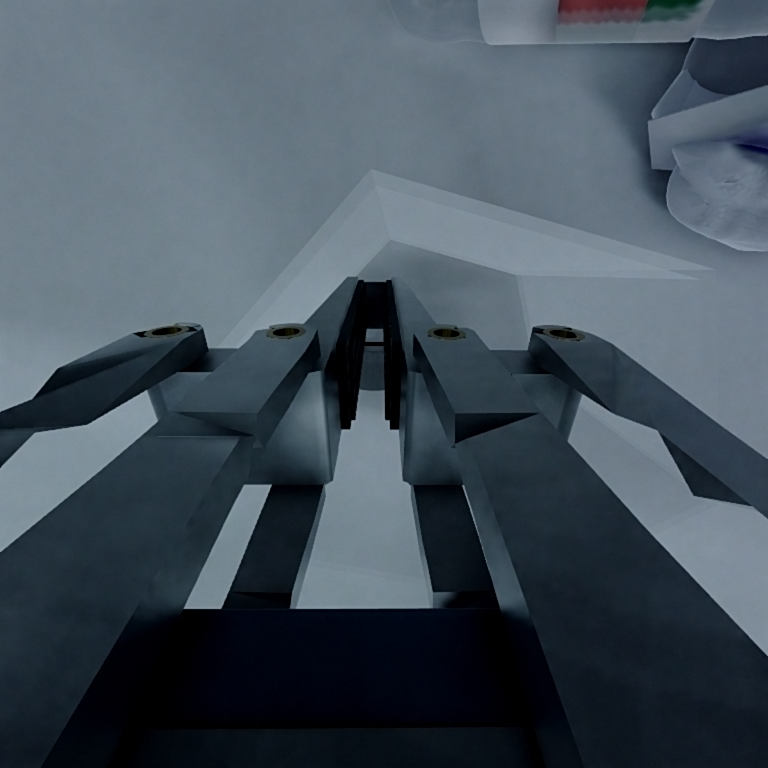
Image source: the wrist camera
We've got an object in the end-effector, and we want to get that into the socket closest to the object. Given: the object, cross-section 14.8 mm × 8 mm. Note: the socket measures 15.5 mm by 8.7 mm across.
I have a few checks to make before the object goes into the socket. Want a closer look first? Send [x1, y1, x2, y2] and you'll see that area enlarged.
[330, 270, 430, 370]
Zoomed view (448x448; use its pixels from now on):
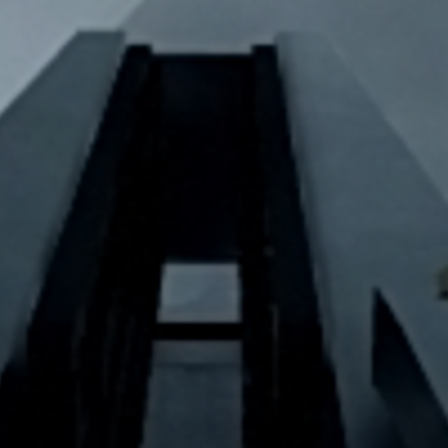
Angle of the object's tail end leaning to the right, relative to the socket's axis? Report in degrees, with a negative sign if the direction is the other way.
1
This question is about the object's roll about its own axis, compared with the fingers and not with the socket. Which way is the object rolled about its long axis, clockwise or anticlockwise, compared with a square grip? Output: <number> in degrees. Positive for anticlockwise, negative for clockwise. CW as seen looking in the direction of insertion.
0
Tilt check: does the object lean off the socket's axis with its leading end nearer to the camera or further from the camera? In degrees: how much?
Nearer, 11°
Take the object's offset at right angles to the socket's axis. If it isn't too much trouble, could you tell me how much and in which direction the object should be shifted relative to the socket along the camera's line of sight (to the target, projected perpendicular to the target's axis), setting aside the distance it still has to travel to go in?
3.3 mm away from the camera
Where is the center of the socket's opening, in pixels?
(203, 331)
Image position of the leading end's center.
(203, 263)
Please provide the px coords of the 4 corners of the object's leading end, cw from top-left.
(122, 262), (281, 262), (279, 265), (128, 264)
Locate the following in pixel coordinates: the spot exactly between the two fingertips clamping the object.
(201, 164)
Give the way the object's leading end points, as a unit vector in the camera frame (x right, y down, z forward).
[0.00, 0.99, 0.14]
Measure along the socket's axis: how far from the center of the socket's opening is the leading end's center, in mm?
7.1 mm
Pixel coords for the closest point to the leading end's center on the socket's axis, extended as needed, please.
(202, 258)
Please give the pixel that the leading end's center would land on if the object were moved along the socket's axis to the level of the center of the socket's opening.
(204, 338)
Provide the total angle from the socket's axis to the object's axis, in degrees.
11°
